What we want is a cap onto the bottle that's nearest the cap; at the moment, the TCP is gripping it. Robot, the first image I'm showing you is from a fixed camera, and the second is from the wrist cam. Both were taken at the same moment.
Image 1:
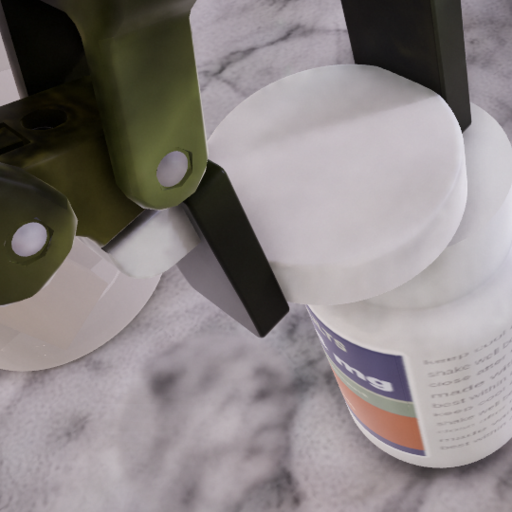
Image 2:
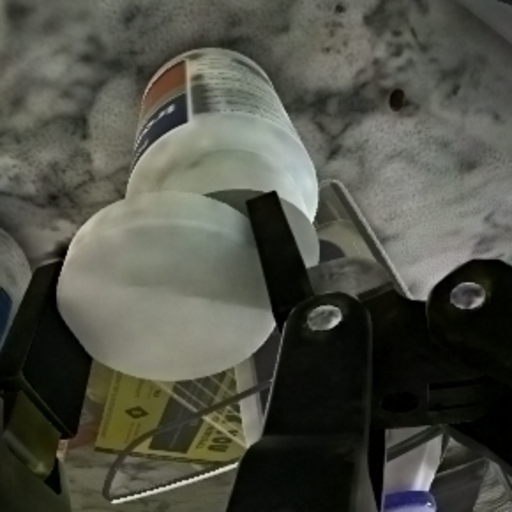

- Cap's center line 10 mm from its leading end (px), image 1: (324, 158)
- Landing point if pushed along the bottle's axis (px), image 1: (338, 205)
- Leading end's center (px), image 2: (169, 280)
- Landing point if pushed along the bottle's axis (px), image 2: (169, 271)
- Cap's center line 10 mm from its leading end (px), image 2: (168, 311)
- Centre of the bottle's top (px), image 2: (232, 266)
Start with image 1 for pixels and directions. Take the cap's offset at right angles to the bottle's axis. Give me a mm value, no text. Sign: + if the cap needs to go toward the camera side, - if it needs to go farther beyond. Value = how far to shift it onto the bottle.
-5.9
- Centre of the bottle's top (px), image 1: (400, 166)
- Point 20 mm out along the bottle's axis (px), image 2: (240, 330)
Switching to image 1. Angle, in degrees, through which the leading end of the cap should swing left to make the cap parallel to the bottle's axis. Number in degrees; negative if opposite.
0.6
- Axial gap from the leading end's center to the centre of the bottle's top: 3.0 mm
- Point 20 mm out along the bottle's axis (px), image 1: (388, 88)
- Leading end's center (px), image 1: (335, 195)
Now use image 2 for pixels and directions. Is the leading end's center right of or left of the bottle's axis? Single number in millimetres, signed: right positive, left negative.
-14.2
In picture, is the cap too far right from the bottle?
No
